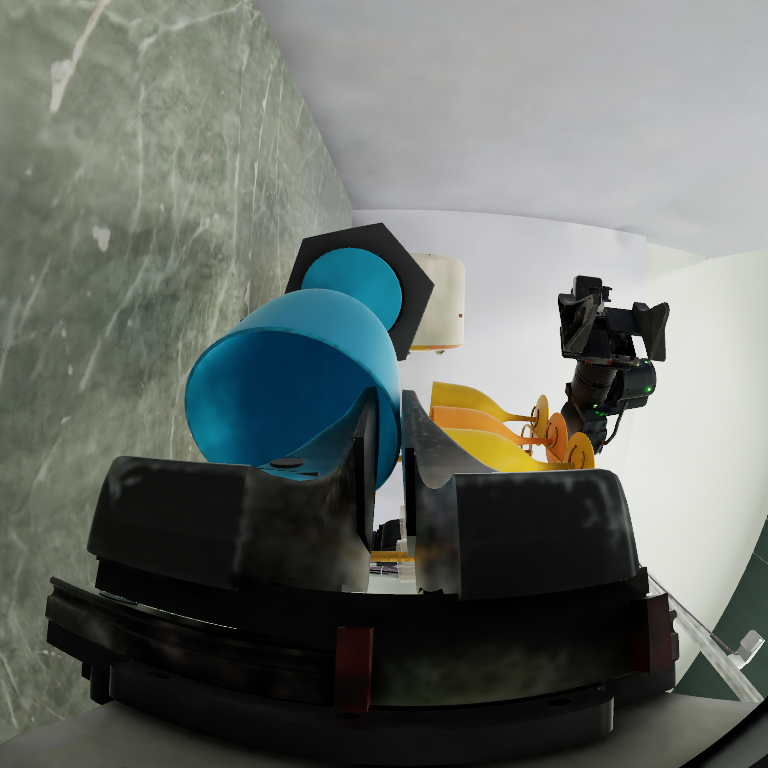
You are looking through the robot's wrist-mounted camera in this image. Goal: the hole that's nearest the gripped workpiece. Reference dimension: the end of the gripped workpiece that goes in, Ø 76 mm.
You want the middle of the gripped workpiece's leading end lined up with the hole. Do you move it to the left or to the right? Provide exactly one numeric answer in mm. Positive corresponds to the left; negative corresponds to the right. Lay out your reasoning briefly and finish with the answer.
Leading end at (350, 297), hole at (353, 298)
Gap along the axis ≈ 10.3 mm
Pushed straight in, it lands at (352, 297)
Its miss has a component of 1.4 px to the left
Scale that way ≈ 1.28 px/mm
Offset = 1.4 / 1.28 = 1.1 mm
Answer: -1.1
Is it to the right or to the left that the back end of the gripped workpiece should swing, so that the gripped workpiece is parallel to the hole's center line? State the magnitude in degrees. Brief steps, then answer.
Leading end at (350, 297)
50 mm back along its center line: (338, 320)
If it were straight, that would be at (338, 299)
The difference has a component of 0.7 px to the left
At about 1.59 px/mm, that's 0.7 / 1.59 = 0.4 mm
Its back end leans asin(0.4 / 50) = 0° that way
Answer: 0 degrees
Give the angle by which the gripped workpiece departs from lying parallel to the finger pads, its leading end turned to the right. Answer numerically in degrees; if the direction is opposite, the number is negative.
2
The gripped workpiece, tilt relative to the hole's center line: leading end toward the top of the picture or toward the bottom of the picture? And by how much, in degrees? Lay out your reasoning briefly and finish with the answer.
Leading end at (350, 297)
50 mm back along its center line: (338, 320)
If it were straight, that would be at (338, 299)
The difference has a component of 21.5 px toward the bottom of the picture
At about 1.6 px/mm, that's 21.5 / 1.6 = 13.4 mm
Its back end leans asin(13.4 / 50) = 16° that way, so its leading end points toward the top of the picture
Answer: 16 degrees up
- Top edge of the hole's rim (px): (353, 248)
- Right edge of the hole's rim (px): (404, 298)
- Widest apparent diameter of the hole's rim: 99 px
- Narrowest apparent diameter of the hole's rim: 98 px
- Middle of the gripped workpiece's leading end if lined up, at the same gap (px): (352, 298)
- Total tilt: 16 degrees
